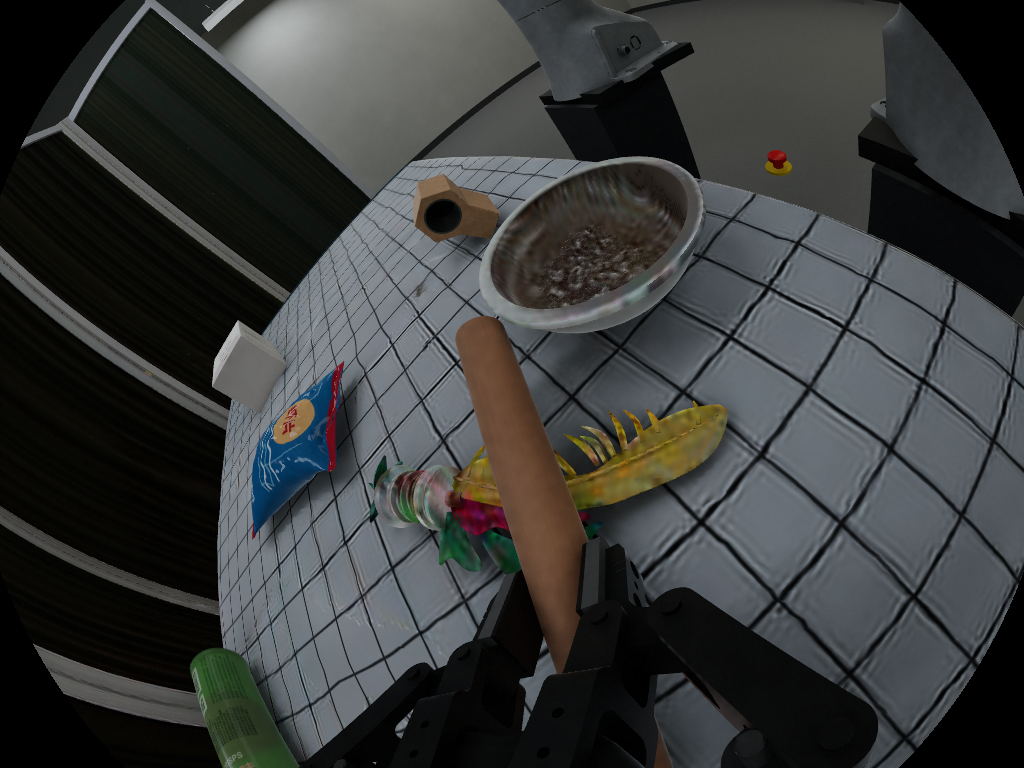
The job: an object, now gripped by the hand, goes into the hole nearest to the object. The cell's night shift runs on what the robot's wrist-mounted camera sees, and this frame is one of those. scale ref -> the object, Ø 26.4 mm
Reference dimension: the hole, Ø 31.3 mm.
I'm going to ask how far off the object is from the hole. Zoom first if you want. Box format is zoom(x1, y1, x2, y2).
zoom(360, 140, 760, 540)
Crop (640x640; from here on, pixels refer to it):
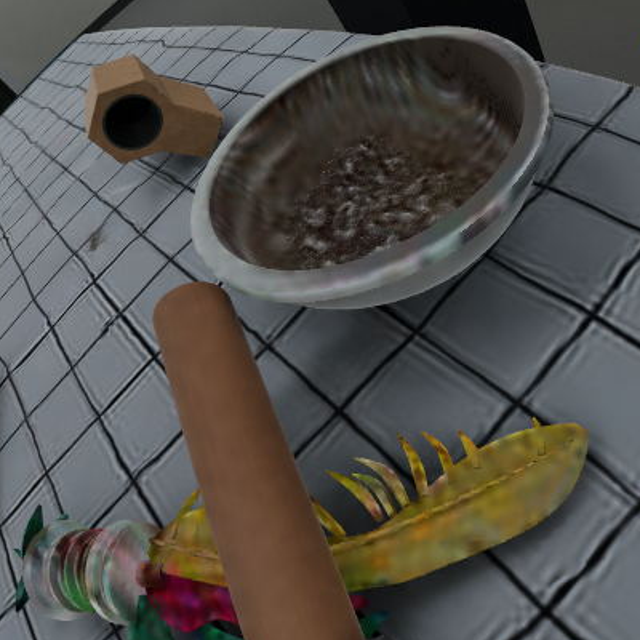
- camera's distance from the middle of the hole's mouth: 35.1 cm
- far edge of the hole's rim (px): [140, 146]
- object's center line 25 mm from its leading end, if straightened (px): [208, 362]

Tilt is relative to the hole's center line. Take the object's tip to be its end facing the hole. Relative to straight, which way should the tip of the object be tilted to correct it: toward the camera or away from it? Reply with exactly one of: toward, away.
away

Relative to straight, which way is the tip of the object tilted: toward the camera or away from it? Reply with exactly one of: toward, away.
toward
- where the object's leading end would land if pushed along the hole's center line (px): [132, 123]
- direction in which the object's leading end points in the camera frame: [-0.28, -0.77, 0.58]

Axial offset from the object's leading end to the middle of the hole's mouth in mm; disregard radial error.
Unclear from this far: roughly 151 to 187 mm. A closer look would help.
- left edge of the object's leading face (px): [153, 324]
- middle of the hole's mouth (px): [132, 122]
